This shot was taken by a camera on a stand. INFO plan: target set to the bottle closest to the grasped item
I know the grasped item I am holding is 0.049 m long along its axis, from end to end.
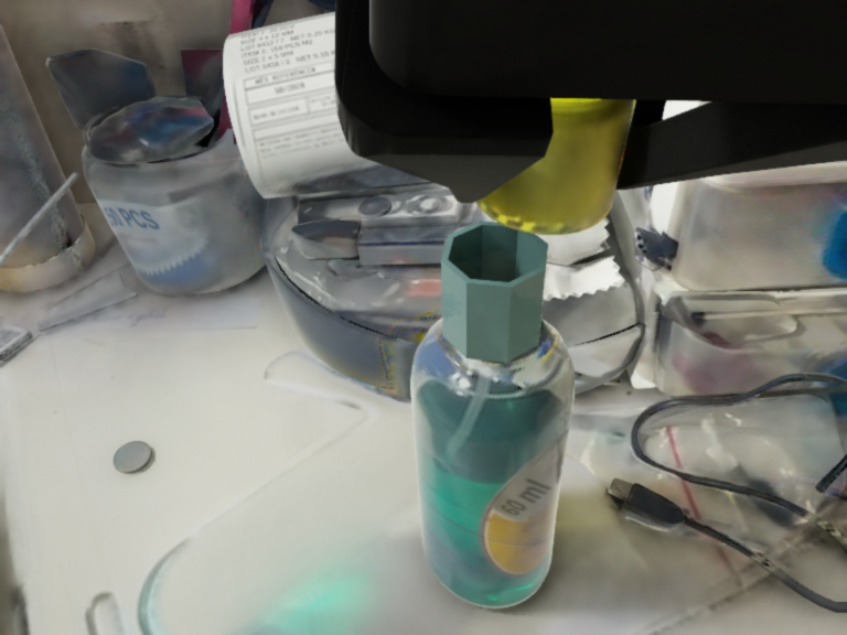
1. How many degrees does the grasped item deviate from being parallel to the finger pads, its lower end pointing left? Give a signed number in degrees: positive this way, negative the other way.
-1
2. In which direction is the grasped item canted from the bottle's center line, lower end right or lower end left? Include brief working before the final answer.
Lower end at [539, 196]
20 mm back along its center line: [554, 103]
If it were straight, that would be at [547, 104]
The difference has a component of 7.5 px right
At about 5.5 px/mm, that's 7.5 / 5.5 = 1.4 mm
Its back end leans asin(1.4 / 20) = 4° that way, so its lower end points left
Answer: left
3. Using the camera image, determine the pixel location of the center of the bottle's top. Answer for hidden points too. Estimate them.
[495, 252]
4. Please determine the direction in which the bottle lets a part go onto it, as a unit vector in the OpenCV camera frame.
[0.04, 0.74, 0.68]
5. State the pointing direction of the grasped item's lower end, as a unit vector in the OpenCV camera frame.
[-0.03, 0.75, 0.66]
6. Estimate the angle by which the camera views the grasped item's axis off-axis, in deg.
59 degrees
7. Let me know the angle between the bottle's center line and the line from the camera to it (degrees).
52 degrees
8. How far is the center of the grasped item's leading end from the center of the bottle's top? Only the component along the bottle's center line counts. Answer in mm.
13.9 mm
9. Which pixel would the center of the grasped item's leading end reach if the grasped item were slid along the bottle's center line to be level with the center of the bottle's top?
[535, 251]
